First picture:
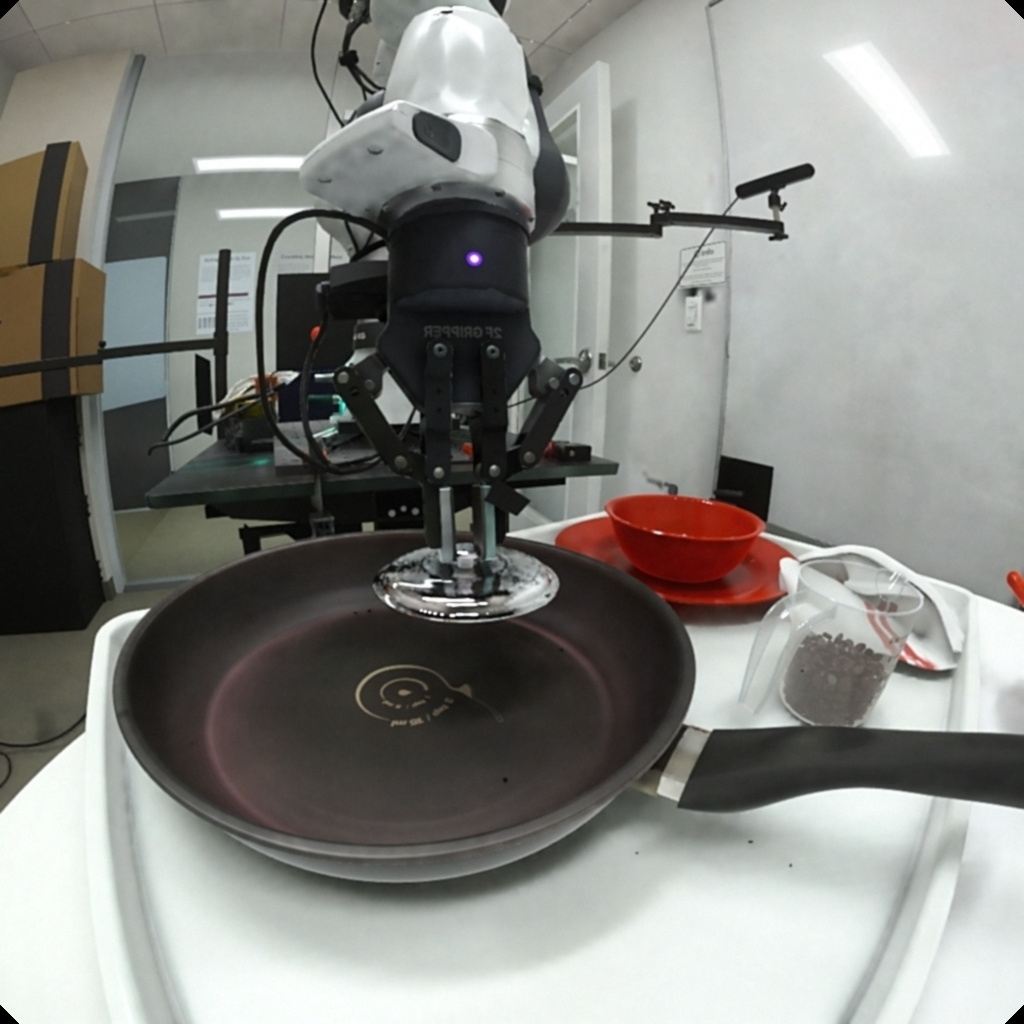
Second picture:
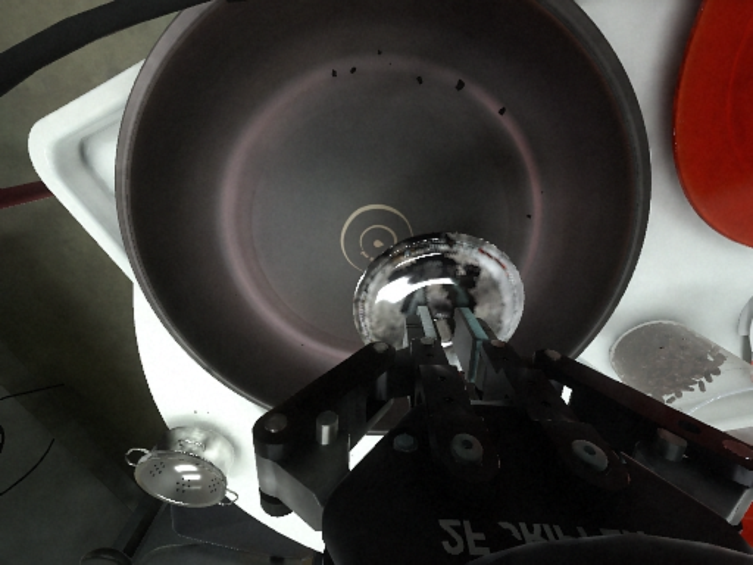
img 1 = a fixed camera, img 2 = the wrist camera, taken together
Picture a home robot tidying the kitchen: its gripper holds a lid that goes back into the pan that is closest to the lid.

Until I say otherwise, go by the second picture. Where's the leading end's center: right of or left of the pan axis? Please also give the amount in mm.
Right, 34 mm

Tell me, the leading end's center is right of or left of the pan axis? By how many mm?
Right, 34 mm

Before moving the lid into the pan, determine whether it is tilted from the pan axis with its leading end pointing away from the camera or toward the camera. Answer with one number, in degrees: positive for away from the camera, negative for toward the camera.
1

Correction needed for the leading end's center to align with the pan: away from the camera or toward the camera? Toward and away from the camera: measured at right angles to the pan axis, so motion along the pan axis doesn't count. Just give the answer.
Toward

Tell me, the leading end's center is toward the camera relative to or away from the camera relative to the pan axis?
Away
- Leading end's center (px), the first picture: [465, 580]
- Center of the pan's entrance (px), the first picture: [399, 614]
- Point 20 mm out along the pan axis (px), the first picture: [397, 580]
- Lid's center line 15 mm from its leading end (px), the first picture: [465, 553]
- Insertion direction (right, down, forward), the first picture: [-0.03, 0.96, 0.26]
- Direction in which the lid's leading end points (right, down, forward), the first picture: [-0.02, 0.97, 0.25]
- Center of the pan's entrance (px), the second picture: [376, 279]
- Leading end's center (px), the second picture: [436, 311]
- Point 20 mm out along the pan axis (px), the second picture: [375, 296]
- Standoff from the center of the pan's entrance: 21 mm
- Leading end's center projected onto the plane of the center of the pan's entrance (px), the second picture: [432, 292]
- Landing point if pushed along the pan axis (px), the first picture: [466, 615]

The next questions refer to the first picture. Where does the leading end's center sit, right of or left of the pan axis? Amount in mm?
Right, 36 mm
